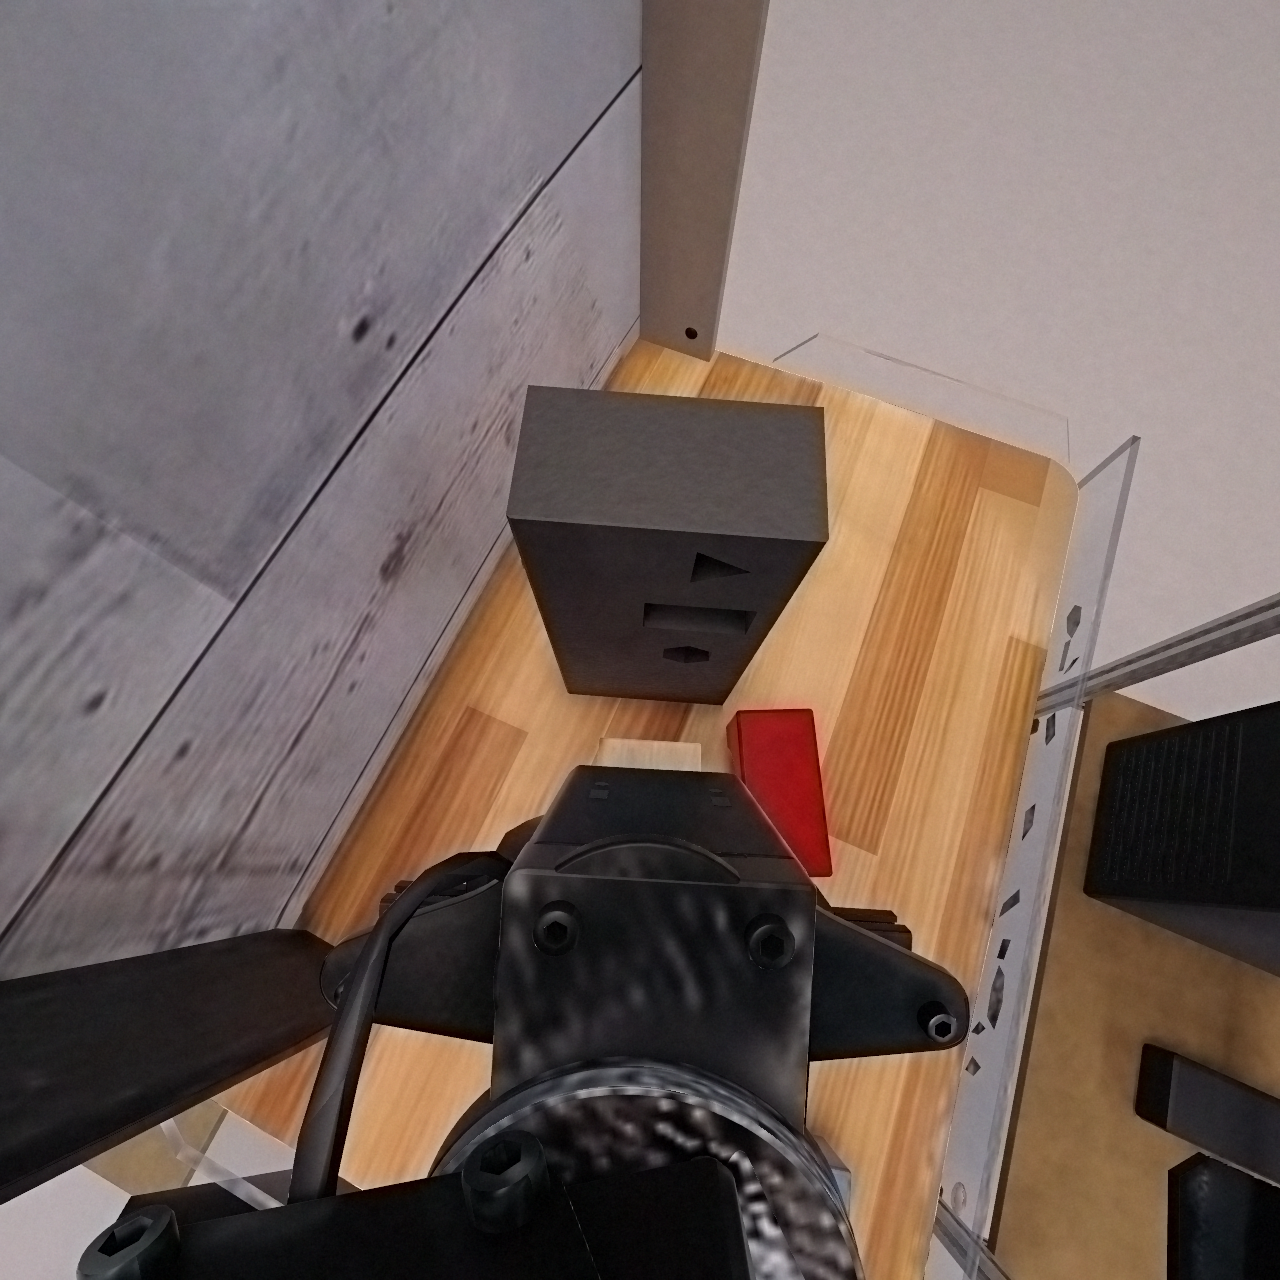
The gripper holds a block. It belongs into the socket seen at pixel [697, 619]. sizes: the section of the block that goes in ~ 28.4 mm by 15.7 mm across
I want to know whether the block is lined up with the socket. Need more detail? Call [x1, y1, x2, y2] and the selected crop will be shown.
[530, 510, 820, 800]
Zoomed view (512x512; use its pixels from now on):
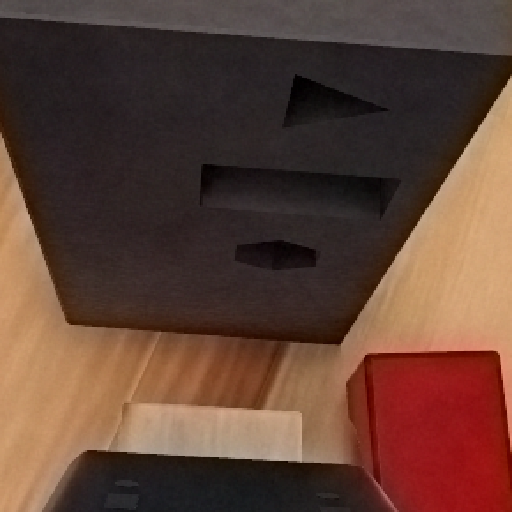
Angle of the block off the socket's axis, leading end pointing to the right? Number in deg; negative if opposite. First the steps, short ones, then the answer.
Leading end at [210, 424]
10 mm back along its center line: [206, 481]
If it were straight, that would be at [205, 486]
The difference has a component of 1.2 px to the right
At about 6.3 px/mm, that's 1.2 / 6.3 = 0.2 mm
Its tail end leans asin(0.2 / 10) = 1° that way, so its leading end points to the left
So: -1
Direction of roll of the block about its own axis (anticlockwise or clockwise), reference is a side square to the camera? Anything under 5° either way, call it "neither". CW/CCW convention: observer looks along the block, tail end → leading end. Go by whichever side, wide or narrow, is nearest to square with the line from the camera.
neither
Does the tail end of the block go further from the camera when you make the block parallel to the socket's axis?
Yes
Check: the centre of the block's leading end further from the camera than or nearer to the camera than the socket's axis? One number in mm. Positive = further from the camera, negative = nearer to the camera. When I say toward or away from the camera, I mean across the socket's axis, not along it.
13.2
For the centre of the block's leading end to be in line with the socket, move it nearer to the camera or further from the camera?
Nearer
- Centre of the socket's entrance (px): [295, 193]
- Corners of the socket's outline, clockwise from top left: [202, 164], [402, 179], [380, 220], [198, 206]
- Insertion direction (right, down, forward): [0.07, -0.94, 0.34]
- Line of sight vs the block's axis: 64°
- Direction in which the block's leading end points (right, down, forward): [0.06, -0.80, 0.60]
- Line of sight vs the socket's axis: 68°
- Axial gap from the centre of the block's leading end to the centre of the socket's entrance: 35.9 mm
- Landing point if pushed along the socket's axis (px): [223, 218]
